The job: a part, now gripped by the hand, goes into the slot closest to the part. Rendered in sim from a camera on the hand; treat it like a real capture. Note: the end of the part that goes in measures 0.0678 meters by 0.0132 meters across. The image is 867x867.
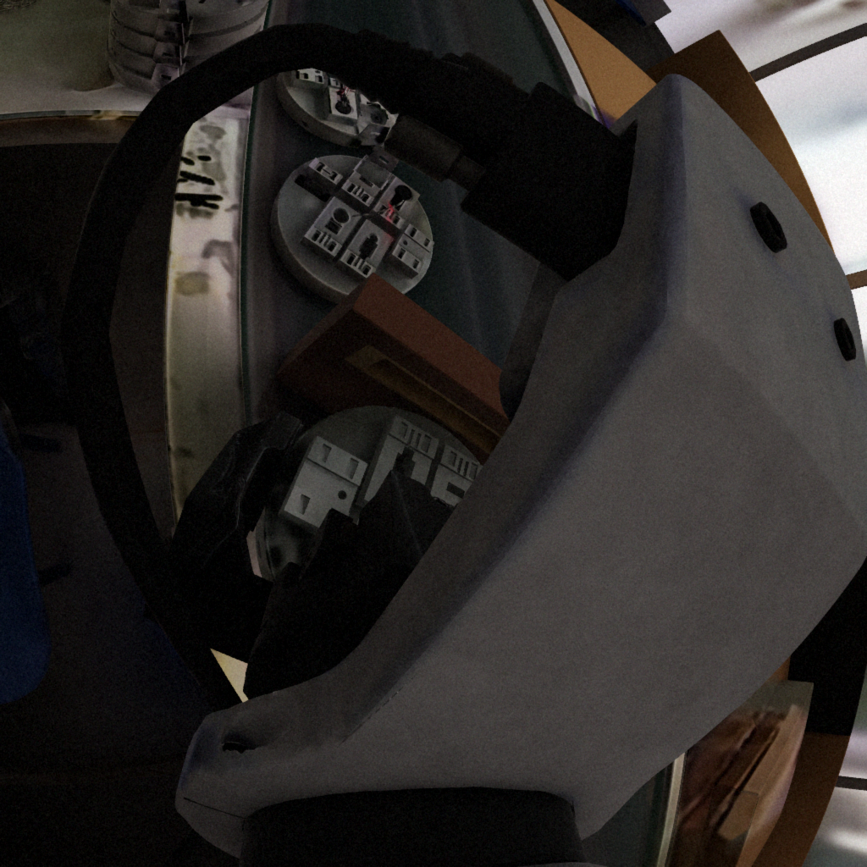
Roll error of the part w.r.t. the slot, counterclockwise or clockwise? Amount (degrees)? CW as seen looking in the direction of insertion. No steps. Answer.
counterclockwise, 7°

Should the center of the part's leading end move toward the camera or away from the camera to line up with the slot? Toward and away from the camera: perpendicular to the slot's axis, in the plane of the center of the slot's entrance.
toward

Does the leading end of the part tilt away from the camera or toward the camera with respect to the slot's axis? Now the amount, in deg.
away, 14°

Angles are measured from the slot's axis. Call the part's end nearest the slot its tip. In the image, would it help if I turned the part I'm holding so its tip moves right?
Yes

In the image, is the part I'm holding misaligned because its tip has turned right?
No

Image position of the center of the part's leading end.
(430, 429)

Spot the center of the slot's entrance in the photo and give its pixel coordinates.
(443, 410)

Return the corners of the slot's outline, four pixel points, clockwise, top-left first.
(363, 368), (383, 357), (515, 448), (489, 452)

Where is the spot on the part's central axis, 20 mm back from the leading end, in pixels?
(418, 467)

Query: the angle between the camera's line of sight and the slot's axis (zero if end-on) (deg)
66°

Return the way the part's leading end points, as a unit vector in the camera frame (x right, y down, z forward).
[0.24, -0.79, 0.57]

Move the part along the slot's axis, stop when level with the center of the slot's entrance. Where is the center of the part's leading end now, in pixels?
(433, 421)
